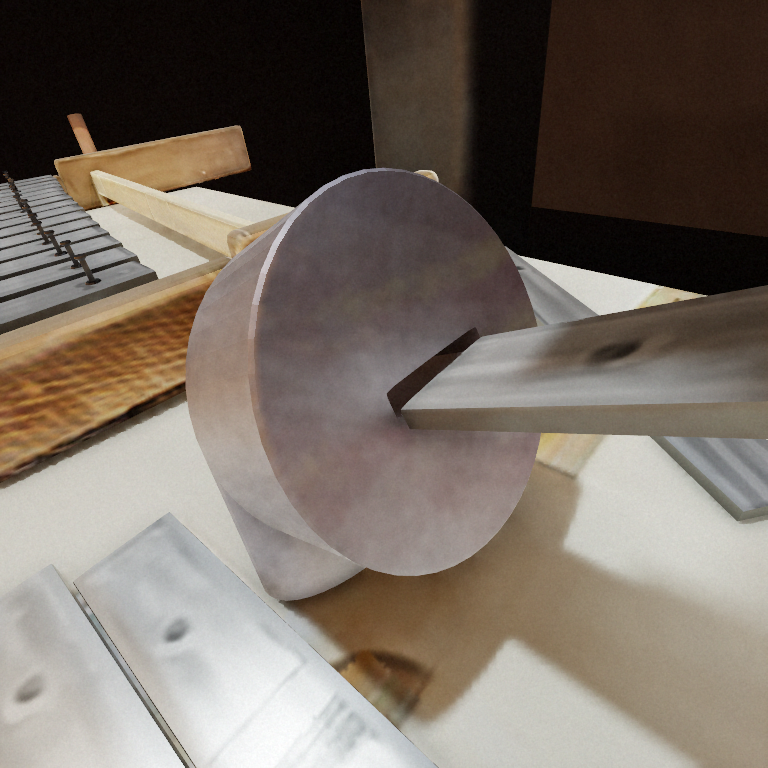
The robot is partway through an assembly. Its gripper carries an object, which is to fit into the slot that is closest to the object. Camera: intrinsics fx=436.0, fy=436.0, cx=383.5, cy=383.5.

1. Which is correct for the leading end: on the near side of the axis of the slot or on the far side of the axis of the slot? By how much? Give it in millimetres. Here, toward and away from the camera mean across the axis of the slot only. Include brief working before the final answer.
Leading end at (448, 377), slot at (440, 367)
Gap along the axis ≈ 1.4 mm
Pushed straight in, it lands at (444, 378)
Its miss has a component of 3.1 px to the far side
Scale that way ≈ 2.97 px/mm
Offset = 3.1 / 2.97 = 1.0 mm
So: Far side, 1.0 mm
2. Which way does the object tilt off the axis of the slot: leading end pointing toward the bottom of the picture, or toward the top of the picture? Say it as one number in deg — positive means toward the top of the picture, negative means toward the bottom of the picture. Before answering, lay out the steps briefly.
Leading end at (448, 377)
30 mm back along its center line: (576, 365)
If it were straight, that would be at (576, 364)
The difference has a component of 1.4 px toward the bottom of the picture
At about 5.7 px/mm, that's 1.4 / 5.7 = 0.2 mm
Its back end leans asin(0.2 / 30) = 0° that way
So: 0
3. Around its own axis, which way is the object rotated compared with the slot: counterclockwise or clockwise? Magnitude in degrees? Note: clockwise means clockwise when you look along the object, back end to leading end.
Counterclockwise, 3°
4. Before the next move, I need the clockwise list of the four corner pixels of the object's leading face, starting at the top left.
(399, 409), (481, 334), (489, 352), (409, 429)
